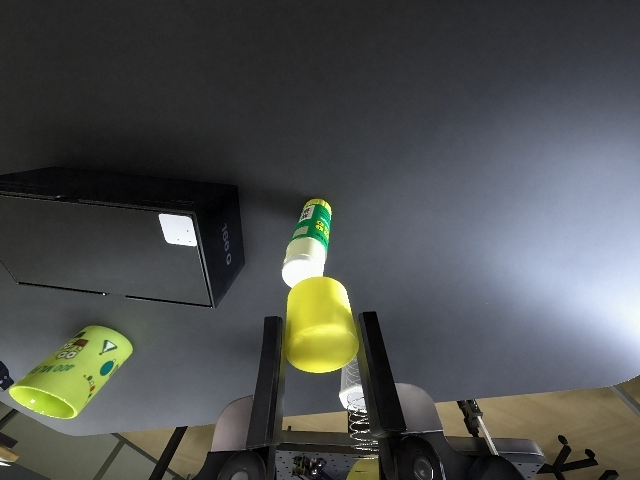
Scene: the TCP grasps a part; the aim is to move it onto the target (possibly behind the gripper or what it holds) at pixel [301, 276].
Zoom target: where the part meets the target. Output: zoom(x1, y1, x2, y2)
zoom(250, 220, 430, 400)
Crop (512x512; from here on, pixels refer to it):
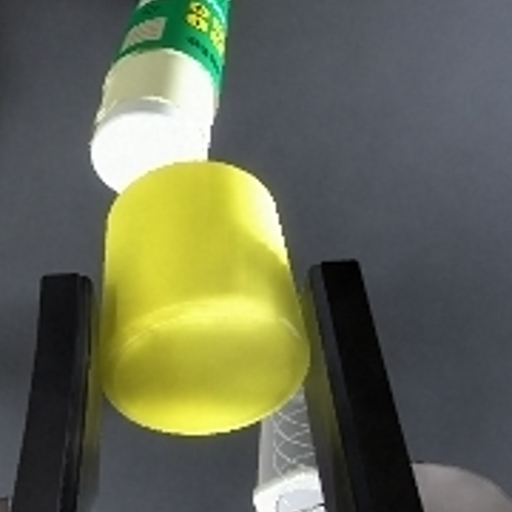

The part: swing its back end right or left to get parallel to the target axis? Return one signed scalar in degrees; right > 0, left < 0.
-9

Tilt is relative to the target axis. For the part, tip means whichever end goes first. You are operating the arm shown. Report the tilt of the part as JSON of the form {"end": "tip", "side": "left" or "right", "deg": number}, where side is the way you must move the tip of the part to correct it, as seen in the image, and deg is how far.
{"end": "tip", "side": "right", "deg": 9}

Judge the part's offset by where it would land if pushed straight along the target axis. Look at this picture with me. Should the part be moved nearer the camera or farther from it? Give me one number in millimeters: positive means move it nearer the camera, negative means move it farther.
-6.3 mm

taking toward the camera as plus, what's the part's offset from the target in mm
+6.3 mm
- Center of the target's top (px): x=145, y=159
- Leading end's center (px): x=192, y=226
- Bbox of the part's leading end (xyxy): [107, 160, 276, 285]
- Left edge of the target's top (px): x=89, y=149
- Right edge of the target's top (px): x=200, y=170
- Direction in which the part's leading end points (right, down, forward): [-0.07, -0.49, 0.87]
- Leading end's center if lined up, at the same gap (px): x=124, y=239
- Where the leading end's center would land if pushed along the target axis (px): x=202, y=147
